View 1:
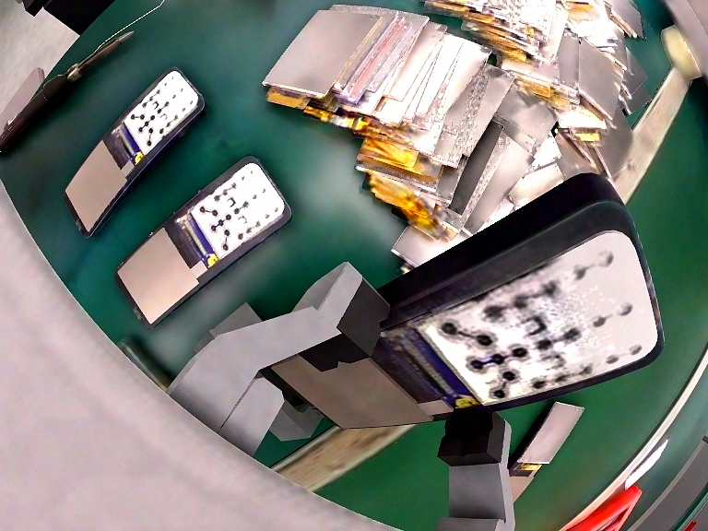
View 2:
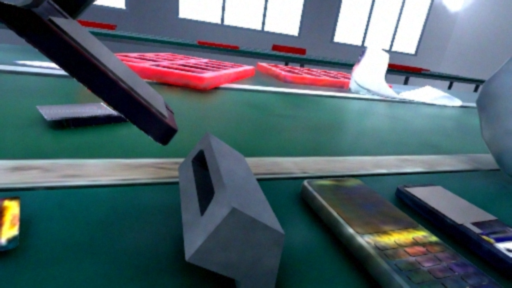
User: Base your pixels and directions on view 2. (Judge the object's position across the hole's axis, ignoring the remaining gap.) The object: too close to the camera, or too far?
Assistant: Too far
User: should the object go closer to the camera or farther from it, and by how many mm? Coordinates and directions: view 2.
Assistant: closer to the camera, 4.1 mm
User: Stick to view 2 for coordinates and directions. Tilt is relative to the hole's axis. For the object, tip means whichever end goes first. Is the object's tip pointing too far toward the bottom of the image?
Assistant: Yes
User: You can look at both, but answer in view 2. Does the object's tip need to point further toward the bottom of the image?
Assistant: No
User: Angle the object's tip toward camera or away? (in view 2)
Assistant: toward
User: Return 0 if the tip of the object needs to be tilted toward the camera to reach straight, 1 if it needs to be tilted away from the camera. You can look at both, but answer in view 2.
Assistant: 0
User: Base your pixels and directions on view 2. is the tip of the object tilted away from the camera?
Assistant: yes
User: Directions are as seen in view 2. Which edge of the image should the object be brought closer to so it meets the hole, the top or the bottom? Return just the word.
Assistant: bottom
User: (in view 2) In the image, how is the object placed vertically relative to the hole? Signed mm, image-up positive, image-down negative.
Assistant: +13.6 mm
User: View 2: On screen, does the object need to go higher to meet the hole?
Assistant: No
